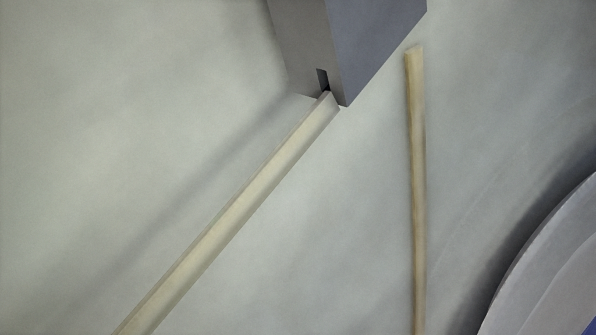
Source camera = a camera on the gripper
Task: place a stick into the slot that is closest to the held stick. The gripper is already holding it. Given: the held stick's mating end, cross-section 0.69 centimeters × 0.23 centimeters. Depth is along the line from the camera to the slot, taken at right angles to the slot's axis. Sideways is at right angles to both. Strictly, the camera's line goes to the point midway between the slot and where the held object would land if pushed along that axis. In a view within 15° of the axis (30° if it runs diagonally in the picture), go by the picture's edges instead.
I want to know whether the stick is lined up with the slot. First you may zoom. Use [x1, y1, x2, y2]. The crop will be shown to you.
[280, 30, 400, 150]
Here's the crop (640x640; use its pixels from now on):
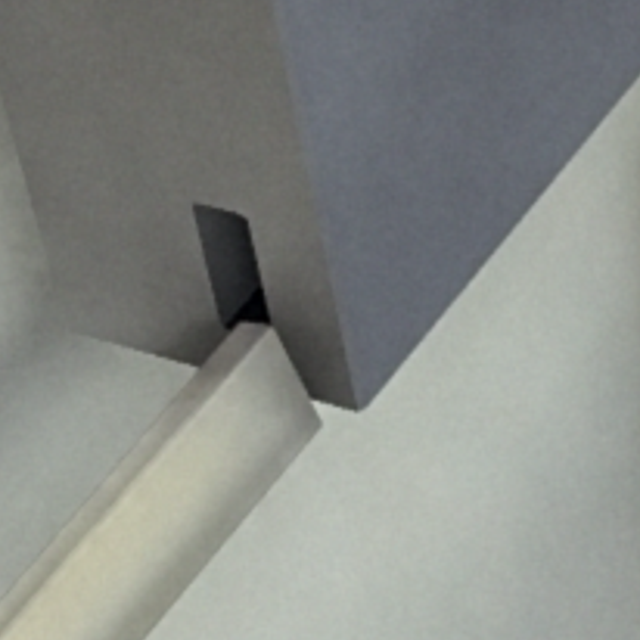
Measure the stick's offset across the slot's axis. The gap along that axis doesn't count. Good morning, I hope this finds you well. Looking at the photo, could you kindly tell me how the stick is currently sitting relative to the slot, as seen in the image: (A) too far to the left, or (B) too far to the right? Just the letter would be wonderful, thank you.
B
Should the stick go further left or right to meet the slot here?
left
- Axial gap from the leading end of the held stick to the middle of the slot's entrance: 1.0 mm
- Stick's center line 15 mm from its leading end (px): [97, 584]
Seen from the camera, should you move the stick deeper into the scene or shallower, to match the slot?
Shallower
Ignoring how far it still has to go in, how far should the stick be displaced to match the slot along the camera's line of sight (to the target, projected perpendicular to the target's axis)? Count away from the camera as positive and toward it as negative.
-2.2 mm
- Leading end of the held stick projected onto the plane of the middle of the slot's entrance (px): [292, 361]
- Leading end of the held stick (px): [281, 374]
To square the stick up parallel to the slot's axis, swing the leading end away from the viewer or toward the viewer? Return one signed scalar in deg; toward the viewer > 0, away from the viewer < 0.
-5
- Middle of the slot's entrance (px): [233, 273]
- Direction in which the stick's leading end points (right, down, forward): [0.59, -0.69, 0.42]
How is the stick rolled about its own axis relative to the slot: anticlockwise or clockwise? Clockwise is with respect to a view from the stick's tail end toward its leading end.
Anticlockwise
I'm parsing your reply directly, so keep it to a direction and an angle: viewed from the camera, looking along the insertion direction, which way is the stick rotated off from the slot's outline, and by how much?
counterclockwise 14°
